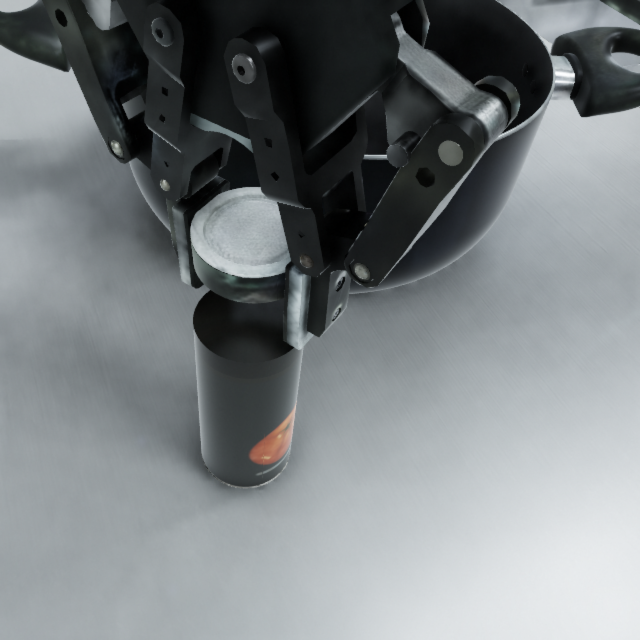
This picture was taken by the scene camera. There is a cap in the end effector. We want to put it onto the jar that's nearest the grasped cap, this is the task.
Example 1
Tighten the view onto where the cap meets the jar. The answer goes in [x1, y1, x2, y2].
[160, 160, 370, 370]
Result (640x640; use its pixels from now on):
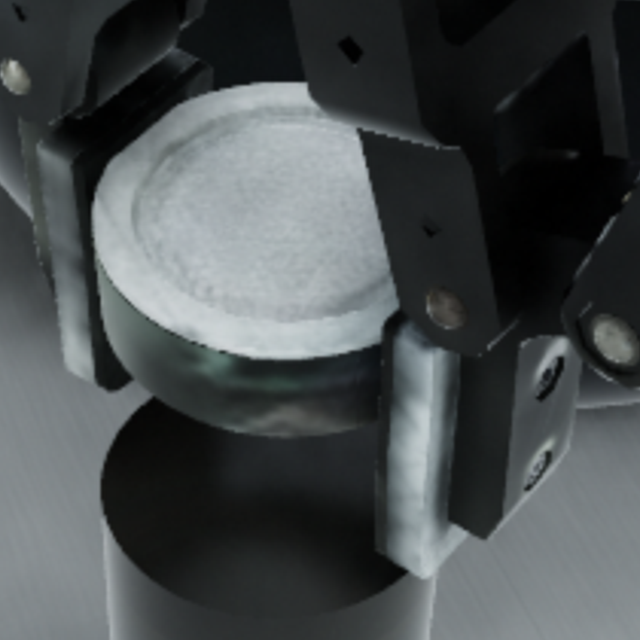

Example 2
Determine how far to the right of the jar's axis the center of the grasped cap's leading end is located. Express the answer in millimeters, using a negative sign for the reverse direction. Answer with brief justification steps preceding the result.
Leading end at x=289, y=294, jar at x=275, y=482
Gap along the axis ≈ 25.8 mm
Pushed straight on, it lands at x=284, y=455
Its miss has a component of 8.0 px to the right
Scale that way ≈ 8.53 px/mm
Offset = 8.0 / 8.53 = 0.9 mm
Answer: 0.9

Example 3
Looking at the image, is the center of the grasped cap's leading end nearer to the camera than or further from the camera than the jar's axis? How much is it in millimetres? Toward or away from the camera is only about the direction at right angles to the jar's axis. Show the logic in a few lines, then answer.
Leading end at x=289, y=294, jar at x=275, y=482
Gap along the axis ≈ 25.8 mm
Pushed straight on, it lands at x=284, y=455
Its miss has a component of 27.2 px further from the camera
Scale that way ≈ 6.26 px/mm
Offset = 27.2 / 6.26 = 4.3 mm
Answer: further, 4.3 mm

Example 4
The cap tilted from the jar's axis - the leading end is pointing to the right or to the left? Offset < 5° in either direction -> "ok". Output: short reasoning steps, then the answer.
Leading end at x=289, y=294
10 mm back along its center line: x=288, y=228
If it were straight, that would be at x=292, y=224
The difference has a component of 3.5 px to the left
At about 9.56 px/mm, that's 3.5 / 9.56 = 0.4 mm
Its top leans asin(0.4 / 10) = 2° that way, so its leading end points to the right
Answer: ok

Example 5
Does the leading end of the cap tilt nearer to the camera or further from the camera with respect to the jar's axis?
further

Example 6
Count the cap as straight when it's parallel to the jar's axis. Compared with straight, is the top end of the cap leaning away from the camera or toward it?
Toward

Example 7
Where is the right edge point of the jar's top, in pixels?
x=448, y=488

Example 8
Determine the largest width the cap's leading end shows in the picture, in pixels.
372 px

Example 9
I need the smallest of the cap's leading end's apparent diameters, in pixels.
268 px

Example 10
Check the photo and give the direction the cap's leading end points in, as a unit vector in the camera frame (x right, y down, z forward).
[-0.06, 0.62, 0.78]

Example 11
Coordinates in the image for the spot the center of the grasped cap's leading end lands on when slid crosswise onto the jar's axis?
x=280, y=321
